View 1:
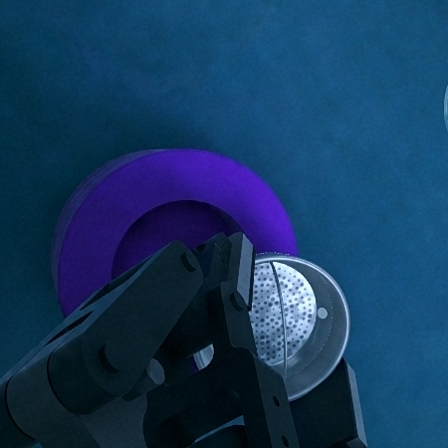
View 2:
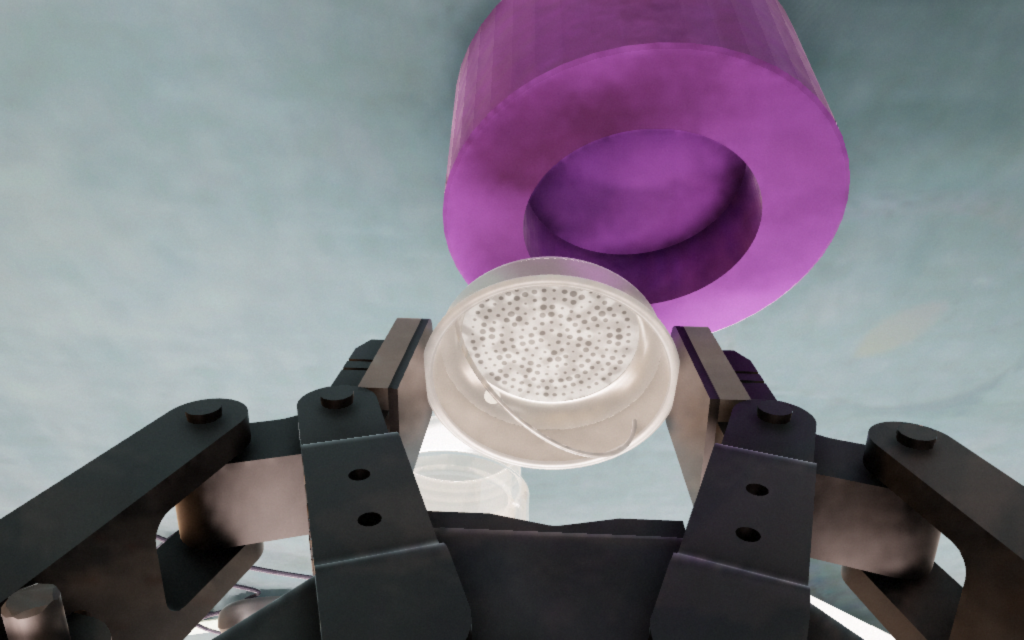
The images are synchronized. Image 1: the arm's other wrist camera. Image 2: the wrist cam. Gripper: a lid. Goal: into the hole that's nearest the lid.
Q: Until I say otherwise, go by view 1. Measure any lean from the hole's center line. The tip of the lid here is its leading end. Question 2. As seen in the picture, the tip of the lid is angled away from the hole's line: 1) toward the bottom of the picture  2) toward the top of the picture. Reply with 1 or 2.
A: 2
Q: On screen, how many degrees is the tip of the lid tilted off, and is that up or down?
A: 9°, up
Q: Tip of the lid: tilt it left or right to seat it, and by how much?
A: Left by 8°
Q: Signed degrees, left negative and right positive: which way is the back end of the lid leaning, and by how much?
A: -8°
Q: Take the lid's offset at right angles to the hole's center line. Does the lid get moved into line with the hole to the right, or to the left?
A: left
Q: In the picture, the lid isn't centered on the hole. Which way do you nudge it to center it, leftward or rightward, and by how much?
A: Leftward, 20.1 mm
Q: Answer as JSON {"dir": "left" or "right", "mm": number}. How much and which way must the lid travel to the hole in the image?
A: {"dir": "left", "mm": 20.1}
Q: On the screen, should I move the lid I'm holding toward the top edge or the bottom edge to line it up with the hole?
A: top
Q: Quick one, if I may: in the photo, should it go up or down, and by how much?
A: Up, 10.5 mm
